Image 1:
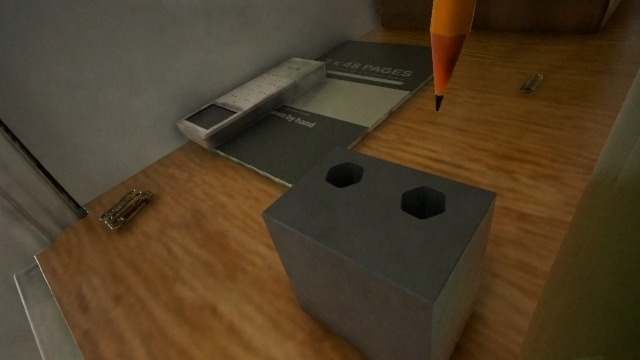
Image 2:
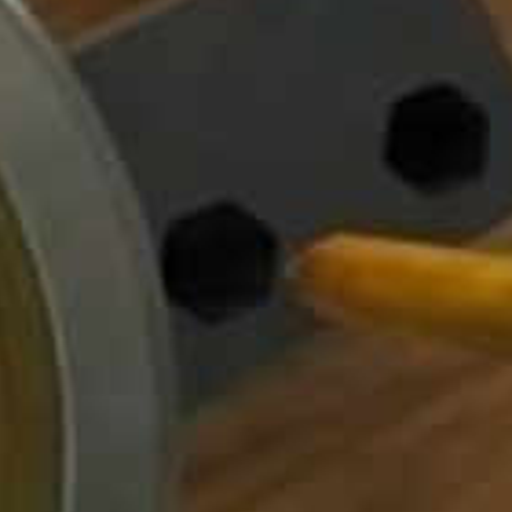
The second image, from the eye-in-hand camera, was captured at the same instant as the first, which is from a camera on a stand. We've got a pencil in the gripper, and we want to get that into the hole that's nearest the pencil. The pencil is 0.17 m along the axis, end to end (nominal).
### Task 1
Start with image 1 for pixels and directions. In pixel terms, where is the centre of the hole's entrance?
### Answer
(423, 201)

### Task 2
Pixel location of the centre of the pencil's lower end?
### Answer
(437, 110)

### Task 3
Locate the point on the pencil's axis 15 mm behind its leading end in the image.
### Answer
(447, 39)

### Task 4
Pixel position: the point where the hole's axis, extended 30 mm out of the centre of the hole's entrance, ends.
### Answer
(423, 104)

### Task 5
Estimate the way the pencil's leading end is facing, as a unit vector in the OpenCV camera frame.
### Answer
[0.10, 0.75, 0.66]

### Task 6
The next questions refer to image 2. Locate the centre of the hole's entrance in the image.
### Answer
(219, 263)

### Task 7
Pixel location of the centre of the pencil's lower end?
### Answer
(284, 267)

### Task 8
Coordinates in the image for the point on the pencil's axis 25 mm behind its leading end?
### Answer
(362, 280)

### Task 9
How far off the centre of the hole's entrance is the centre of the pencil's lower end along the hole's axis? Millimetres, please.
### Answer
29 mm

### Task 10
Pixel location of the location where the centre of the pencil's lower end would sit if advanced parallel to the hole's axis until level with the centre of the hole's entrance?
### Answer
(187, 274)

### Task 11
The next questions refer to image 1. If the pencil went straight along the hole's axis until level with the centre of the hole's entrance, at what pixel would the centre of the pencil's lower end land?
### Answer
(433, 207)

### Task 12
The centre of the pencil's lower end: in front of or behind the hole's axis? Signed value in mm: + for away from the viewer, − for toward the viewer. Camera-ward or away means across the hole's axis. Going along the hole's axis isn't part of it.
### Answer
-2

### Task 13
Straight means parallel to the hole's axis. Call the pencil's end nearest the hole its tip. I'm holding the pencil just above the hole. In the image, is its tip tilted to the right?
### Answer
No

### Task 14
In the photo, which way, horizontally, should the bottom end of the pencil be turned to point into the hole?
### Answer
Right
